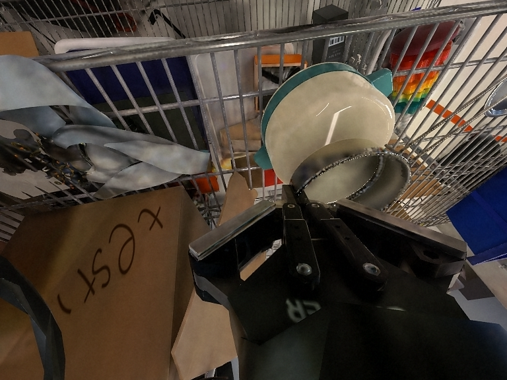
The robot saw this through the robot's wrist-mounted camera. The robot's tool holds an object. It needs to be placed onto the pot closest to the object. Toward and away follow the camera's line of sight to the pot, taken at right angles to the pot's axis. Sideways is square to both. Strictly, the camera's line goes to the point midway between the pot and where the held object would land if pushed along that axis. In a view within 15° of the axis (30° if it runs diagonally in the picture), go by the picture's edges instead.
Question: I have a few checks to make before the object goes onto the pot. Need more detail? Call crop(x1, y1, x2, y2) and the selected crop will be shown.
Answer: crop(220, 0, 470, 250)
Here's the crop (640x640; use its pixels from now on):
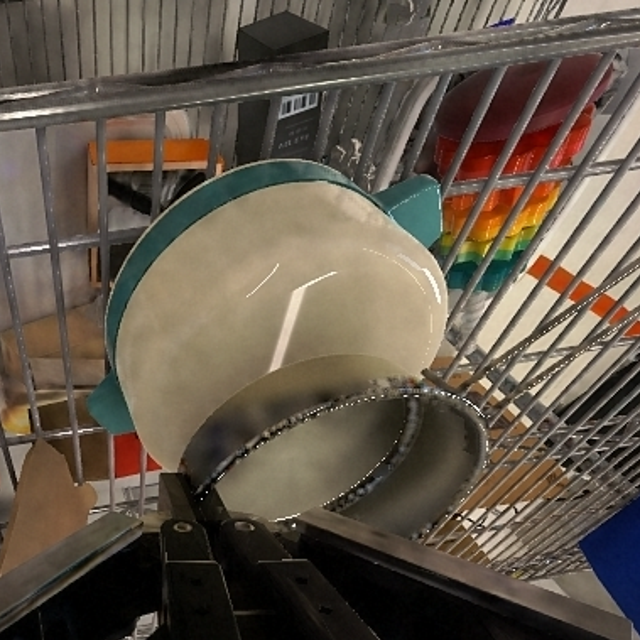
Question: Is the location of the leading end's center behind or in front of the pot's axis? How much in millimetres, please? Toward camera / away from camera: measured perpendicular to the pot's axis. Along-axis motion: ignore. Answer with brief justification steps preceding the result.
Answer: Leading end at (291, 453), pot at (291, 402)
Gap along the axis ≈ 19.9 mm
Pushed straight on, it lands at (269, 416)
Its miss has a component of 2.1 px away from the viewer
Scale that way ≈ 1.56 px/mm
Offset = 2.1 / 1.56 = 1.3 mm
So: 1.3 mm behind
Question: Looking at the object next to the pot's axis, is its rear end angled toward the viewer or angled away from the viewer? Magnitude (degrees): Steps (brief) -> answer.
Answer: Leading end at (291, 453)
20 mm back along its center line: (315, 493)
If it were straight, that would be at (315, 496)
The difference has a component of 2.5 px toward the viewer
At about 1.4 px/mm, that's 2.5 / 1.4 = 1.8 mm
Its rear end leans asin(1.8 / 20) = 5° that way, so its leading end points away from the viewer
So: 5° toward
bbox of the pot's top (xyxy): [156, 269, 439, 487]
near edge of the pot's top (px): (239, 310)
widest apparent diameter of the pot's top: 311 px
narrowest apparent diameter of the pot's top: 174 px
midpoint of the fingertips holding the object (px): (181, 498)
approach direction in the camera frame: [-0.17, -0.78, 0.61]
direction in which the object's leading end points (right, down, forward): [-0.13, -0.73, 0.67]
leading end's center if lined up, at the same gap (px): (315, 439)
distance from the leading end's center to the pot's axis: 9.6 mm
